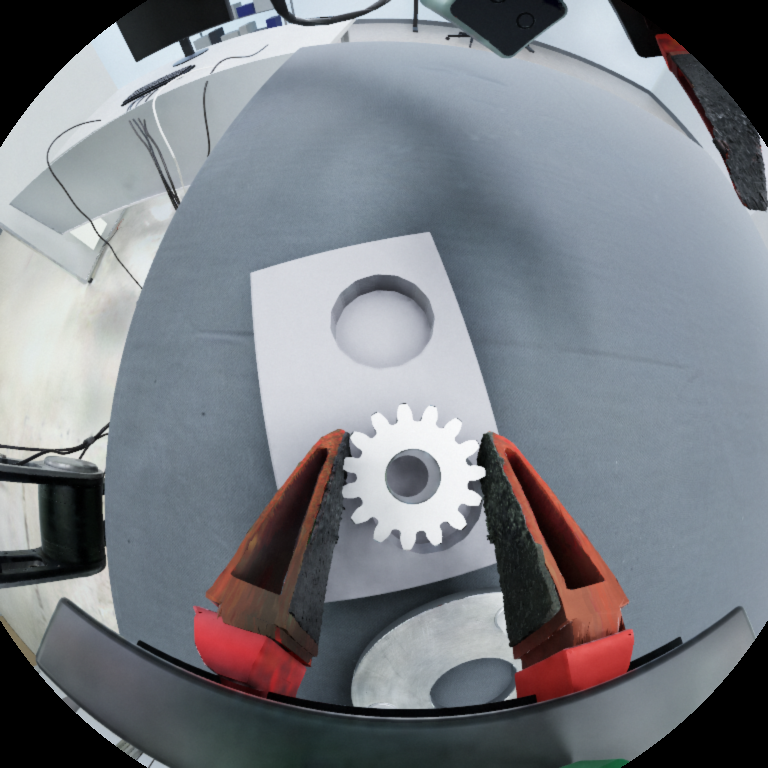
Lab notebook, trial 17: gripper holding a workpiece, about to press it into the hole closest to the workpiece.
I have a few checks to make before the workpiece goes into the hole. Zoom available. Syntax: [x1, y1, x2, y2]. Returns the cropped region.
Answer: [250, 350, 570, 670]
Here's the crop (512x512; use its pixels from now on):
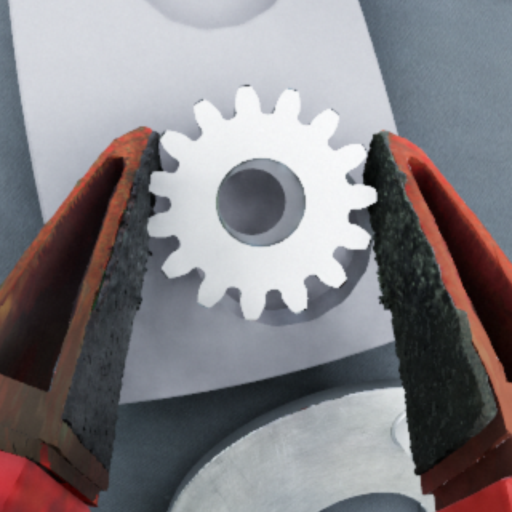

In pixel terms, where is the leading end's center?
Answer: (252, 201)

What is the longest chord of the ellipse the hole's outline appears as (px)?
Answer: 183

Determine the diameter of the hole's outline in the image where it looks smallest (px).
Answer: 176

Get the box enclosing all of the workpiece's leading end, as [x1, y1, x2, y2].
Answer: [158, 109, 345, 294]

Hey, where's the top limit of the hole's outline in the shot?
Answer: (283, 146)

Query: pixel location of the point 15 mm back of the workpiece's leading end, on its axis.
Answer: (256, 202)

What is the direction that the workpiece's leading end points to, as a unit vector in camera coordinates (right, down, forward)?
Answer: [0.01, 0.29, 0.96]

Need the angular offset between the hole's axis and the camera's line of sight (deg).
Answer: 11

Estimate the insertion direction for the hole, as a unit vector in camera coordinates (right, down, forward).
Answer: [0.01, 0.23, 0.97]

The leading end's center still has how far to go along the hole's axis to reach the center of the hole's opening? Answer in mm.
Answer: Unclear from nearly end-on: about 3 to 17 mm. A look from the side would settle it.

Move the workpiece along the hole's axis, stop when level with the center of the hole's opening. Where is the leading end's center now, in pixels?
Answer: (249, 198)

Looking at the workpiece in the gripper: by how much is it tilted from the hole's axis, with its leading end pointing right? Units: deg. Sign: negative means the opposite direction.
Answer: 0

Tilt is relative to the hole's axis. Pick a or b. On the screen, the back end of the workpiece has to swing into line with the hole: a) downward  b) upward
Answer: a

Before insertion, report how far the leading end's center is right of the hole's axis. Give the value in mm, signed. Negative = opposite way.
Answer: -8.7

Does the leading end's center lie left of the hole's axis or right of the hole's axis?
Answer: left

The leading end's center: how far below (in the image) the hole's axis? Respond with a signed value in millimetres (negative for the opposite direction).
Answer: -10.3

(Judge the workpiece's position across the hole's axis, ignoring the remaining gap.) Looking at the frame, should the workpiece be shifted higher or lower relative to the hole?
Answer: Lower
